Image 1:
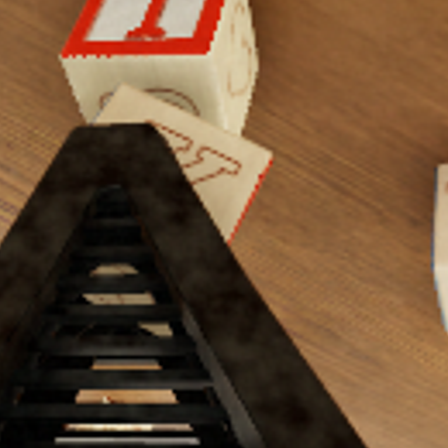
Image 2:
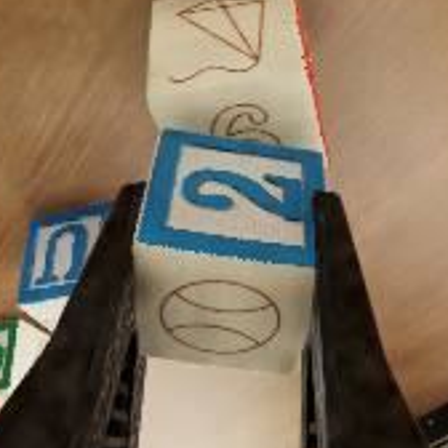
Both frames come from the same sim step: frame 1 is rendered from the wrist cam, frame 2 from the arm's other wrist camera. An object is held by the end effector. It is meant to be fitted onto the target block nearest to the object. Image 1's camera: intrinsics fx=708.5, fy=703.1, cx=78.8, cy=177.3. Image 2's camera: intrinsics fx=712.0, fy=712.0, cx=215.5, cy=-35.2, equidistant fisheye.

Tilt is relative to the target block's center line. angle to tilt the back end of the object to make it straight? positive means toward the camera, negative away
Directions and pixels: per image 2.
-13°
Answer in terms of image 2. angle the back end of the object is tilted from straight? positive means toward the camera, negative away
+13°
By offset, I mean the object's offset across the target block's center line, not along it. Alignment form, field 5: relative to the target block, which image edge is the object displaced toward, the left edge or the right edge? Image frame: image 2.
Left edge
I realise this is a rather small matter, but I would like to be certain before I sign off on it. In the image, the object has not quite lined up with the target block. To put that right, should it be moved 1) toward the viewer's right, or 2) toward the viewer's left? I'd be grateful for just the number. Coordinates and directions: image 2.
1
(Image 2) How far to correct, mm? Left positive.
-3.0 mm
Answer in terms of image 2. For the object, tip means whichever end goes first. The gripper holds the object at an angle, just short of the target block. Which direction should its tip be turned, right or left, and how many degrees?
Left, 5 degrees
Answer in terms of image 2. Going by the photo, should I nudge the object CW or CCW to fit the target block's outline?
Nudge it 22° CCW.
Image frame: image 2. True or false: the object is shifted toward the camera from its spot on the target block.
False
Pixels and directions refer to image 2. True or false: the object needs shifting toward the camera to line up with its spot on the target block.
True
